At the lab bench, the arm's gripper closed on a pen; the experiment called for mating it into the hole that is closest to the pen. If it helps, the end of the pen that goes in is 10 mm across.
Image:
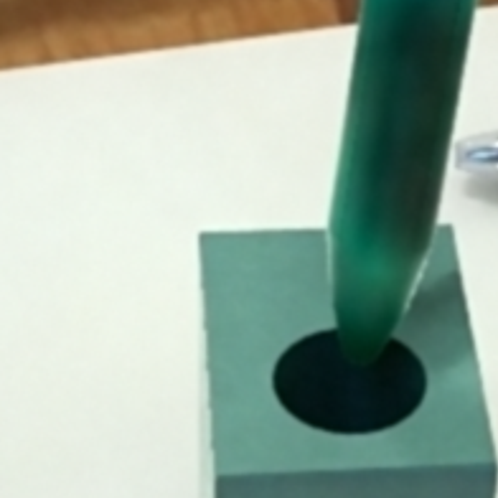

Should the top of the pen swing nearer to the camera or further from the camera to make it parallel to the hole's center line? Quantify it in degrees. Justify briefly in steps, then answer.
If it were straight, the pen would be seen about 47° from end-on
It's seen about 60° from end-on
Its top leans 60 - 47 = 13° further from the camera, so its bottom points nearer to the camera
Answer: nearer, 13 degrees

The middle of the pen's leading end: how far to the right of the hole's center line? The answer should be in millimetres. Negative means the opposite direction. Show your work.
Bottom at [359, 358], hole at [349, 379]
Gap along the axis ≈ 1.2 mm
Pushed straight in, it lands at [358, 367]
Its miss has a component of 8.3 px to the right
Scale that way ≈ 10.71 px/mm
Offset = 8.3 / 10.71 = 0.8 mm
Answer: 0.8

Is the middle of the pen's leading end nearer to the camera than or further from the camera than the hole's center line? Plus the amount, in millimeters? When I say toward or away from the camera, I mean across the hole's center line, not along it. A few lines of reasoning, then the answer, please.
Bottom at [359, 358], hole at [349, 379]
Gap along the axis ≈ 1.2 mm
Pushed straight in, it lands at [358, 367]
Its miss has a component of 12.7 px further from the camera
Scale that way ≈ 7.37 px/mm
Offset = 12.7 / 7.37 = 1.7 mm
Answer: further, 1.7 mm
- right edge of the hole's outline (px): [427, 383]
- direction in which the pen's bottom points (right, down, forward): [-0.16, 0.89, 0.42]
